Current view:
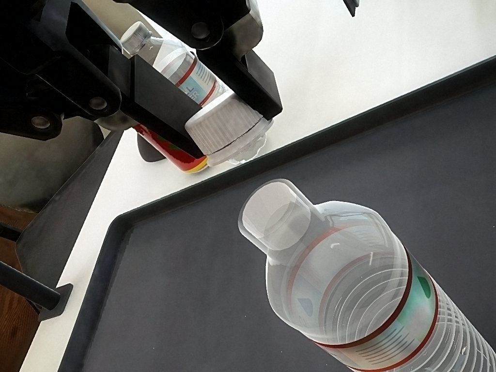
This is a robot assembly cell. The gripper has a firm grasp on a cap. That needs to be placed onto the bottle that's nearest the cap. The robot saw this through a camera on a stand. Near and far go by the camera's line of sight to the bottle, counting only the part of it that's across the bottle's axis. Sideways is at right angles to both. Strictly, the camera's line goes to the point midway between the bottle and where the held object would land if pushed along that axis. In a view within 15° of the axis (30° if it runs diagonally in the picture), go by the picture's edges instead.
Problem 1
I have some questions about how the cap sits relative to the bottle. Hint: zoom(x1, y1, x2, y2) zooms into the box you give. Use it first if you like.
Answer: zoom(170, 20, 390, 240)
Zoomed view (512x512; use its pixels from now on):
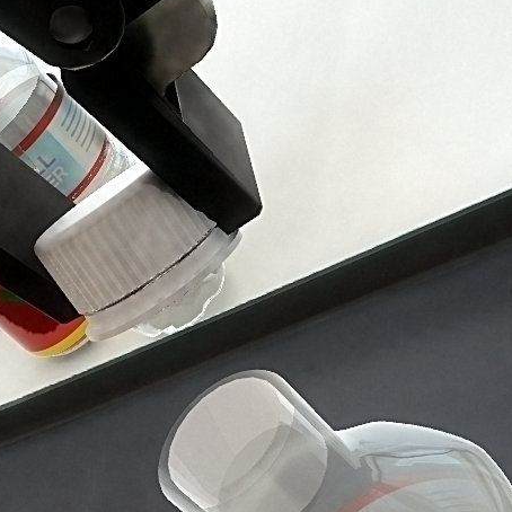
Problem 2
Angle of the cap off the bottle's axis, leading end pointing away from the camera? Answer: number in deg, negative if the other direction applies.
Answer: -19
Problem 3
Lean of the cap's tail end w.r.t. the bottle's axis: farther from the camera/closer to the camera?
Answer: farther
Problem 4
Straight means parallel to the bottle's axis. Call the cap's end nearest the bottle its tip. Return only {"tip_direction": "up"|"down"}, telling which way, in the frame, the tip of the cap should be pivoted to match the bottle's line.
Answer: {"tip_direction": "up"}
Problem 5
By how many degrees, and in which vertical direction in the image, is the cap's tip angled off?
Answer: 10° down
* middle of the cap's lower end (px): (166, 287)
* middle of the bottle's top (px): (222, 433)
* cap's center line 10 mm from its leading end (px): (127, 232)
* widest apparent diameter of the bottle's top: 138 px
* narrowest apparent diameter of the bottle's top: 84 px
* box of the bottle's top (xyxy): [167, 377, 281, 493]
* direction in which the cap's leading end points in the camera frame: [0.56, 0.78, 0.27]
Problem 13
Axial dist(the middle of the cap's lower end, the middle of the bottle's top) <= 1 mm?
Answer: no
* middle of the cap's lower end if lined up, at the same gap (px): (125, 340)
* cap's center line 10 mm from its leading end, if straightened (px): (124, 244)
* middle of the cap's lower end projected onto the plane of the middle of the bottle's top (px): (260, 384)
